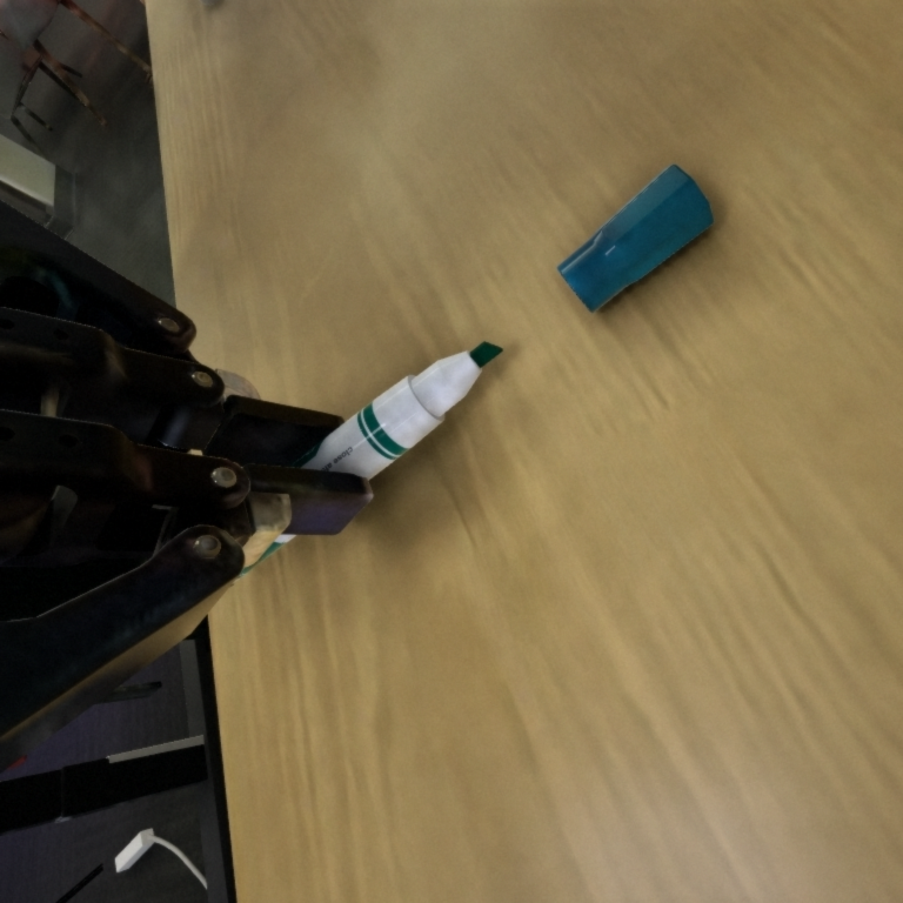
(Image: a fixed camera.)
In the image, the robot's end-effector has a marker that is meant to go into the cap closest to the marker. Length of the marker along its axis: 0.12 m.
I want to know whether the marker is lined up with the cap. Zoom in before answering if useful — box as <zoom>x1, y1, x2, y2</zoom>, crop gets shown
<zoom>420, 210, 690, 480</zoom>
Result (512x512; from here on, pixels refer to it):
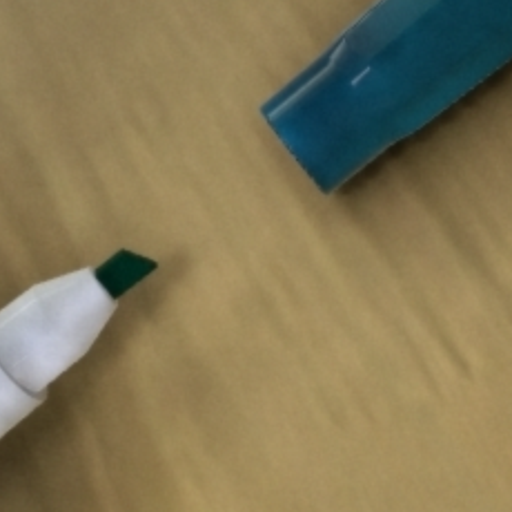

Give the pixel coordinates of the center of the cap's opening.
[291, 153]

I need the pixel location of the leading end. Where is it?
[151, 256]

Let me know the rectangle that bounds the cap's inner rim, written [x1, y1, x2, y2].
[261, 113, 322, 192]

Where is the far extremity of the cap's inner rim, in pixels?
[291, 153]

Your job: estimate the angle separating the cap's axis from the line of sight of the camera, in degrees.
89

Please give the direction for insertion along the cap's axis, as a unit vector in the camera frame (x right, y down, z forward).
[0.75, -0.58, -0.33]

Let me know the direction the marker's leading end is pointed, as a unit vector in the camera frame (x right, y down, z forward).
[0.77, -0.55, -0.32]

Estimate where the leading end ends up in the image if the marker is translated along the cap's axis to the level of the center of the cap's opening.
[285, 144]
